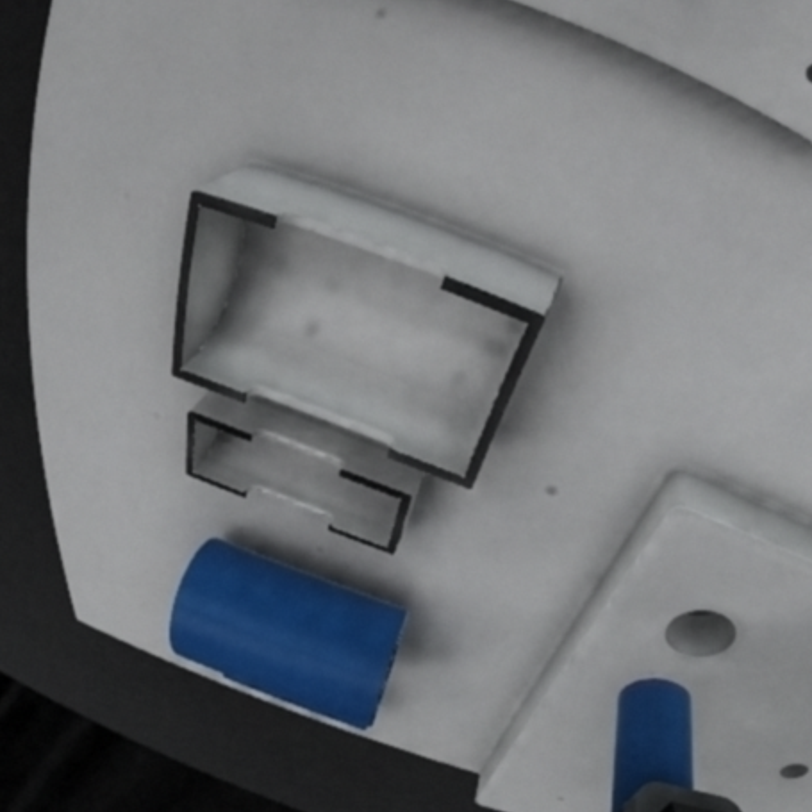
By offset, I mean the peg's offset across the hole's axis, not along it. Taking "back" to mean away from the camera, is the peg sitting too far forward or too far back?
too far forward
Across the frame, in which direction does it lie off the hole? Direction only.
left
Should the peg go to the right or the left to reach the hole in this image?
The right
